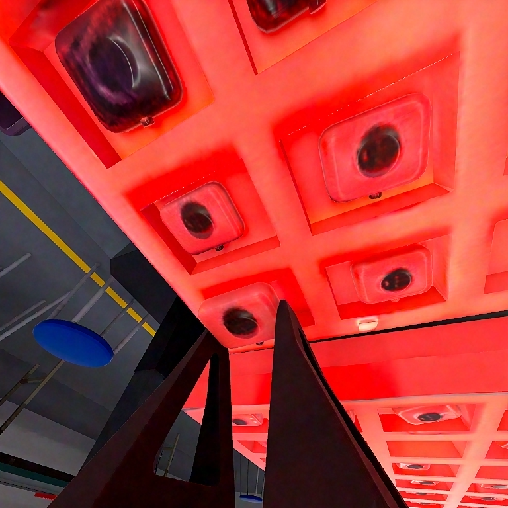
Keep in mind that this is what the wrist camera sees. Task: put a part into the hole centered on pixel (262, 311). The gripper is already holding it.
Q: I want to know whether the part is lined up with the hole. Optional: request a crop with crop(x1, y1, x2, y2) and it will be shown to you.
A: crop(130, 170, 360, 400)
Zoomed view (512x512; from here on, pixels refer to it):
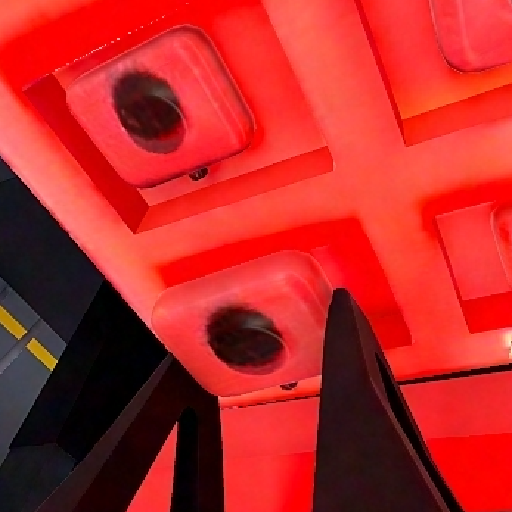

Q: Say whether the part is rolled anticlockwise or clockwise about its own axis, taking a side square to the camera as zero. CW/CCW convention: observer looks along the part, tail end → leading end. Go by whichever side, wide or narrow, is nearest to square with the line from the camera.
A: anticlockwise

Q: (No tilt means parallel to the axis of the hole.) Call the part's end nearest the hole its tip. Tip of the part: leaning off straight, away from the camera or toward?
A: Away

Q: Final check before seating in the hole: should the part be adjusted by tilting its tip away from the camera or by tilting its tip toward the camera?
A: It should be adjusted by tilting its tip 3° toward the camera.

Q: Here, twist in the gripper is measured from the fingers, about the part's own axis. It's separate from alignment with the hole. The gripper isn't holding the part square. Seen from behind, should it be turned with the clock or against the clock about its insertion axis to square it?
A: It should be turned against the clock.

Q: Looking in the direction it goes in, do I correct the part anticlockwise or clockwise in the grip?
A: anticlockwise

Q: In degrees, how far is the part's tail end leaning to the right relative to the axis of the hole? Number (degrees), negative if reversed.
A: 2

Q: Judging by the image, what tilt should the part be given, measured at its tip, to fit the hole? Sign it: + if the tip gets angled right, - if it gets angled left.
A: 2°

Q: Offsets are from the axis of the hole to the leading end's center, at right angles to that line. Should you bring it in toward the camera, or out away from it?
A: Out away from it

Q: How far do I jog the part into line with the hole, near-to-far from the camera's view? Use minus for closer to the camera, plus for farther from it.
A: +24.5 mm

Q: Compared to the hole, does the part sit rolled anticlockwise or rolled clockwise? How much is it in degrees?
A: anticlockwise, 1 degree

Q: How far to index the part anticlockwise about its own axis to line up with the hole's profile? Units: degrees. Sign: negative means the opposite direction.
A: -1
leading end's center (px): (257, 316)
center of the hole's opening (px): (295, 315)
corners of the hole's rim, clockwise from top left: (173, 285), (367, 233), (415, 343), (243, 375)
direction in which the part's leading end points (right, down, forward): [0.06, -0.53, 0.85]
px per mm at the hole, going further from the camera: 2.1
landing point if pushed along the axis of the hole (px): (268, 252)
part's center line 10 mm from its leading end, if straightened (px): (250, 351)
